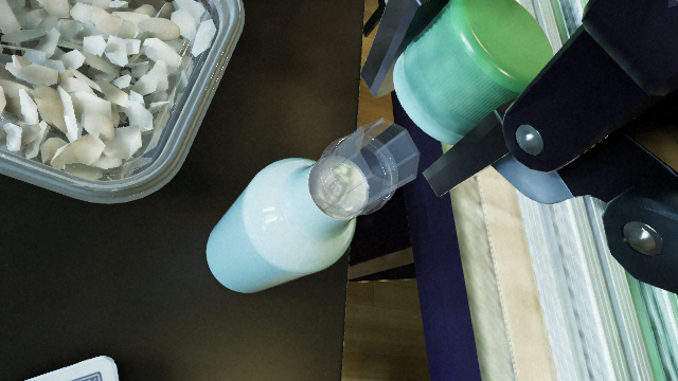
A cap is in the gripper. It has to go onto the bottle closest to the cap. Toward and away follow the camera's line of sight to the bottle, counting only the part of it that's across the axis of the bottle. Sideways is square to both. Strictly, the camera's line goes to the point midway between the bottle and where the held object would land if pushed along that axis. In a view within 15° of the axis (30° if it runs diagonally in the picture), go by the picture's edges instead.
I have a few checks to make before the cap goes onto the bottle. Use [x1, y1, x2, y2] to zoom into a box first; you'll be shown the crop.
[250, 0, 550, 300]
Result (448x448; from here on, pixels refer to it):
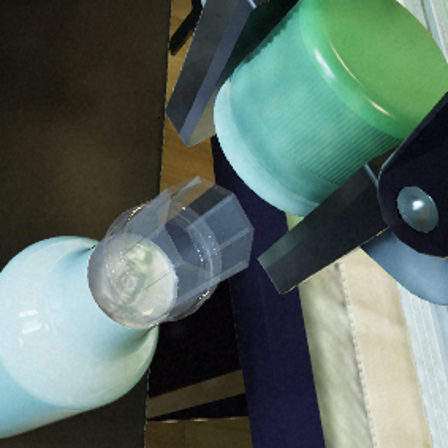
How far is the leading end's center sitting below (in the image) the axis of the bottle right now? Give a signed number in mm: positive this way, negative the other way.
-3
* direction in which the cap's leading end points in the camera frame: [-0.43, 0.40, 0.81]
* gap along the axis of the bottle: 25 mm
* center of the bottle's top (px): [207, 227]
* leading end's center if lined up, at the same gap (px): [295, 165]
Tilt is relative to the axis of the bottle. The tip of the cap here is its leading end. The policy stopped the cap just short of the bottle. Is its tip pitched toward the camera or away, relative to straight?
Its tip is pitched toward the camera.
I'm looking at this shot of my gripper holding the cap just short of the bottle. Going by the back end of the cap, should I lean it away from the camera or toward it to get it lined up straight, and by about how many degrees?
Toward the camera, 4.5°
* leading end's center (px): [286, 144]
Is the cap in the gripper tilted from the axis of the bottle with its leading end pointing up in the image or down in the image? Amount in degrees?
4.6° down
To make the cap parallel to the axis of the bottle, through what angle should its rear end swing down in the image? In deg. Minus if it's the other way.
4.6
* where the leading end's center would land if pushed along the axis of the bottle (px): [199, 210]
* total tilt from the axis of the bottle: 6.4°
